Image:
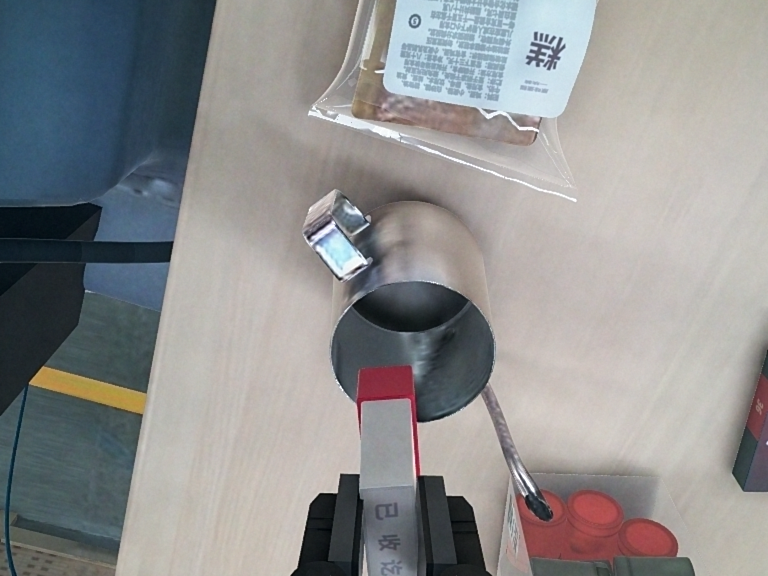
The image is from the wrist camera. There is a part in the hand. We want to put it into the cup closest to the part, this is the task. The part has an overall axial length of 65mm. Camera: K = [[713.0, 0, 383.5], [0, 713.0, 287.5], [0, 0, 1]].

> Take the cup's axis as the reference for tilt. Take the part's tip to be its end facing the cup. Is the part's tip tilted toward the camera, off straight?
No.
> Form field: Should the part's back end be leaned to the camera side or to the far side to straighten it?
The back end should be leaned 7° to the far side.
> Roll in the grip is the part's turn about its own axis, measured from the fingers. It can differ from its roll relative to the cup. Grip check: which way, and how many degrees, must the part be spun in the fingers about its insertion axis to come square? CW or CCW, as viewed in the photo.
CW 6°
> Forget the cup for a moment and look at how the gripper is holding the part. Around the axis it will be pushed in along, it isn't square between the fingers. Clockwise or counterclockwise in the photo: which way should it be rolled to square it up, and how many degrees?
clockwise, 6 degrees
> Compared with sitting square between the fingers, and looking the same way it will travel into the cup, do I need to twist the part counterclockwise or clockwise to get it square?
clockwise
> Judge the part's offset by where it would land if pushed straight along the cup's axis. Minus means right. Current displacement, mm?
8.6 mm
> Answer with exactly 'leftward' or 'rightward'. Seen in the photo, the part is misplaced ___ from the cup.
leftward
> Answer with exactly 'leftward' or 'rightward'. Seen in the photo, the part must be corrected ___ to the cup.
rightward
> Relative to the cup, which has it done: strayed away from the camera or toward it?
away
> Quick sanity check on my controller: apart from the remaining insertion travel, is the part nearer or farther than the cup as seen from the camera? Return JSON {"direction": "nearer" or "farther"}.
{"direction": "farther"}
